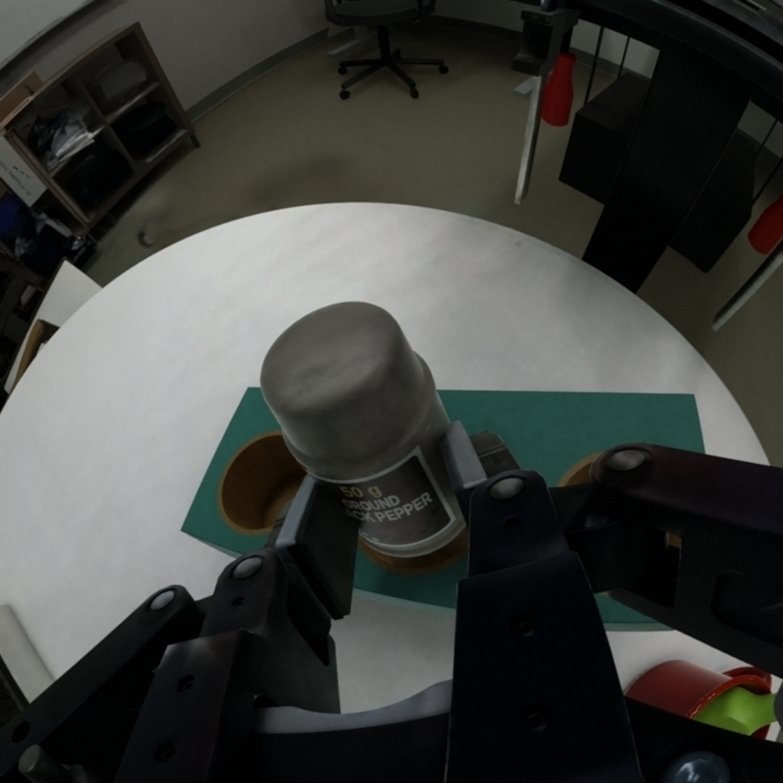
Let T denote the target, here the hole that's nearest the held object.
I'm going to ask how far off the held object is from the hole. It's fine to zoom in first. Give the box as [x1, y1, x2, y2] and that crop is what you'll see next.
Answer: [170, 290, 550, 670]
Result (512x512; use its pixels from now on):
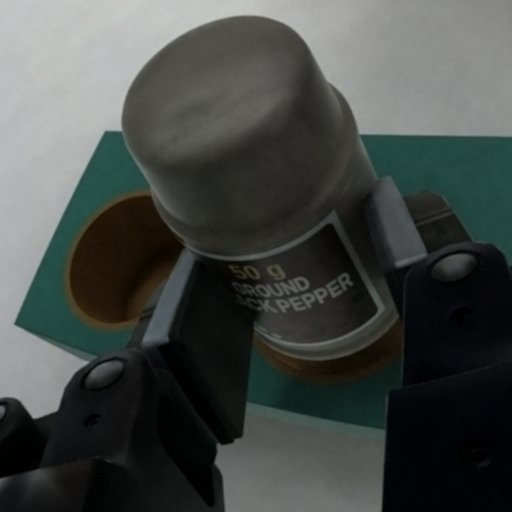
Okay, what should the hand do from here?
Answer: Tilt the held object's tail end 2° down in the image, pivoting on its leading end. Shift the held object 1.9 mm left and 3.3 mm up in the image. Then slide it straight in.
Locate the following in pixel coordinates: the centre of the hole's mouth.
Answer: (333, 288)
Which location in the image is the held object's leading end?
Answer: (324, 275)
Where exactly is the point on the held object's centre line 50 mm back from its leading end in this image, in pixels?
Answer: (252, 151)
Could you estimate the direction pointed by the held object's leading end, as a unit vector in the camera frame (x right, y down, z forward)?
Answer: [0.29, 0.63, 0.72]
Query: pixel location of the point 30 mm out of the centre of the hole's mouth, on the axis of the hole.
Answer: (300, 241)
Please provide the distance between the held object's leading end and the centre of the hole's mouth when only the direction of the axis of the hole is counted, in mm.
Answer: 16.5 mm
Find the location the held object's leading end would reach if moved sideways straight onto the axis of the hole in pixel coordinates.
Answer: (317, 264)
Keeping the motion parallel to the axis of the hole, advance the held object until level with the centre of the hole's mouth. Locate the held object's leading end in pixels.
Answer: (340, 298)
